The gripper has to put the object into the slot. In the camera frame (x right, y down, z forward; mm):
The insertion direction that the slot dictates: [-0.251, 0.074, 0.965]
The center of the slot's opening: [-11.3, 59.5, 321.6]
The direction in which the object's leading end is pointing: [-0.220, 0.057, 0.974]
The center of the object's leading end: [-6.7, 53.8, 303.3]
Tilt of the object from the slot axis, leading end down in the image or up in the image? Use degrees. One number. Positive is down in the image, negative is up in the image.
-1
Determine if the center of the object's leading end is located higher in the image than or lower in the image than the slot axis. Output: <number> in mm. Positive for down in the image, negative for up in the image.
-4.3
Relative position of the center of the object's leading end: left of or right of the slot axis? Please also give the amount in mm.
0.3 mm left
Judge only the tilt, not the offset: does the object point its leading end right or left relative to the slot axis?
right
